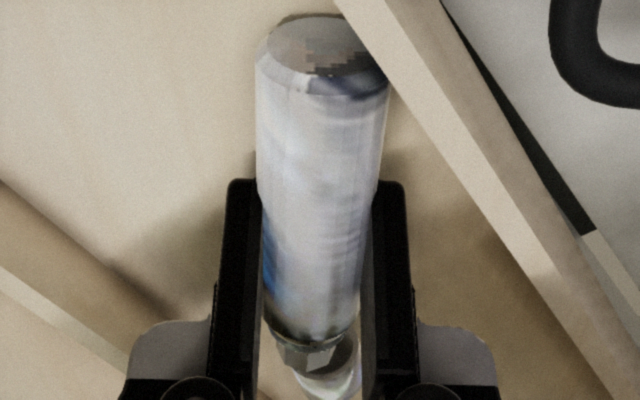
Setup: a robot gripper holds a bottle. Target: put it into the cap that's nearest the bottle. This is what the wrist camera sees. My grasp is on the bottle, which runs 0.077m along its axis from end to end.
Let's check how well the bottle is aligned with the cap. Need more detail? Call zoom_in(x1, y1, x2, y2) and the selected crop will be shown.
zoom_in(170, 170, 400, 400)
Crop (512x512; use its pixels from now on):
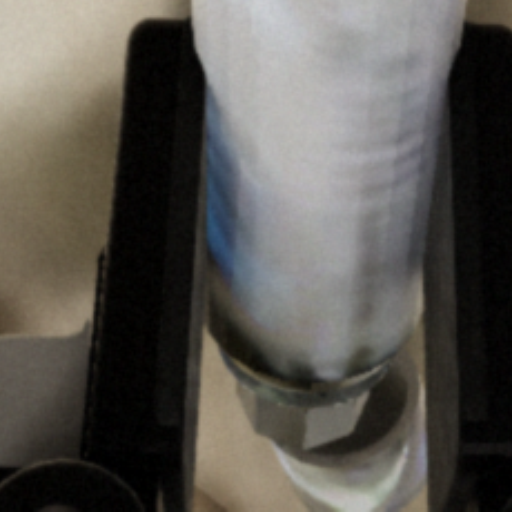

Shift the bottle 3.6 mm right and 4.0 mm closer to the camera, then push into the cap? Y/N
No. That move goes the wrong way. Tilt the bottle's tail end 15 degrees left, pivoting on its leading end. Shift the bottle 3.6 mm right and 4.0 mm farther from the camera. Then push it straight in.

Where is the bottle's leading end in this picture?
x=302, y=393

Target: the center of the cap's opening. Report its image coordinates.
x=339, y=394

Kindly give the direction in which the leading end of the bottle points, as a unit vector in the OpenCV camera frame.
[-0.05, 0.74, 0.67]

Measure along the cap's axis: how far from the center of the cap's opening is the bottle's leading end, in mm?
8.4 mm

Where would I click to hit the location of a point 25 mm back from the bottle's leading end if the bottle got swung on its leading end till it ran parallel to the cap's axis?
x=243, y=245

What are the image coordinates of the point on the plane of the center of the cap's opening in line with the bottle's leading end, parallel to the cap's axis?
x=319, y=436
